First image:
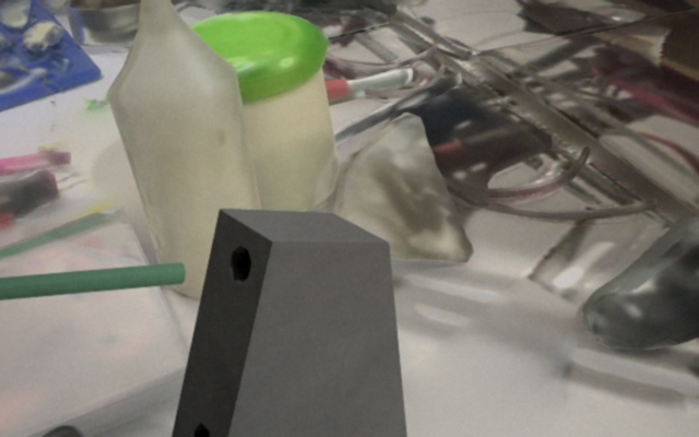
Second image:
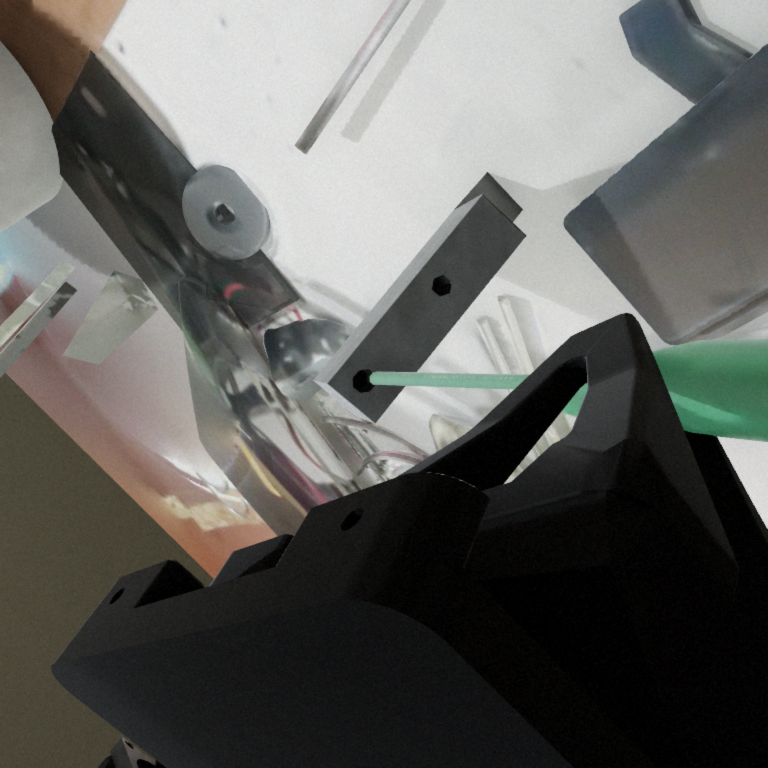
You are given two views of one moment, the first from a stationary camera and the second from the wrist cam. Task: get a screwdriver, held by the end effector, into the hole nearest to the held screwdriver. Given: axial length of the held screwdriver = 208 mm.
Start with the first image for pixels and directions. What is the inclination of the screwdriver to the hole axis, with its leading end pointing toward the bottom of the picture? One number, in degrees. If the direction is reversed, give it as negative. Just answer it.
-3
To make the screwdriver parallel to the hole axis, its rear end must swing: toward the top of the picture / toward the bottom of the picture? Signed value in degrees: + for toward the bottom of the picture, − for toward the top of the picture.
-3
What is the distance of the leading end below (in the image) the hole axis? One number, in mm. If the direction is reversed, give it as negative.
+1.7
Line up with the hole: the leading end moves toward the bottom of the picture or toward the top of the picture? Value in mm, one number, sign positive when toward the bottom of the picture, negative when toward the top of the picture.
-1.7
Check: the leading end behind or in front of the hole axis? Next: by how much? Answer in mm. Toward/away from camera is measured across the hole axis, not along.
Behind, 0.2 mm
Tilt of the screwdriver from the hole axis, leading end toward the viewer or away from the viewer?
Toward
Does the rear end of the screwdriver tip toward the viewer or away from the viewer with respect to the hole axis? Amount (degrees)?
Away, 8 degrees
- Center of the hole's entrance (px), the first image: (240, 265)
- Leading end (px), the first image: (182, 273)
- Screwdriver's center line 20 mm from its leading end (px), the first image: (101, 279)
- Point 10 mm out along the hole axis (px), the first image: (207, 266)
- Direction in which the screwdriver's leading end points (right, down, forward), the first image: [0.83, -0.04, 0.56]
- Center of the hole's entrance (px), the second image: (364, 380)
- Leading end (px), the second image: (375, 377)
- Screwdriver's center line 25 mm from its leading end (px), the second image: (400, 378)
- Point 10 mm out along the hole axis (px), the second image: (369, 381)
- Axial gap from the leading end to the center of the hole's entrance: 16.9 mm
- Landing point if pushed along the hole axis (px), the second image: (366, 376)
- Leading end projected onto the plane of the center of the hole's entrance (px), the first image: (239, 272)
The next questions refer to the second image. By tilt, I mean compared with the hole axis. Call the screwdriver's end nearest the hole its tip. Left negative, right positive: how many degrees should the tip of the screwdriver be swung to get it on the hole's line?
8°
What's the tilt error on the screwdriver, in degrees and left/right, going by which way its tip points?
8° left
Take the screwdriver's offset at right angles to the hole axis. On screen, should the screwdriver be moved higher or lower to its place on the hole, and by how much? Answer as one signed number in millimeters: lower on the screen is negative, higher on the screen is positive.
-1.6 mm
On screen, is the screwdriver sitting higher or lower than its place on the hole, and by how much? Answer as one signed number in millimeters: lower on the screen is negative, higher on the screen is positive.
+1.6 mm
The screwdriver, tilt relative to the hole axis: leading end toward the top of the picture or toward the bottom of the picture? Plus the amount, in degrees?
Down, 1 degree
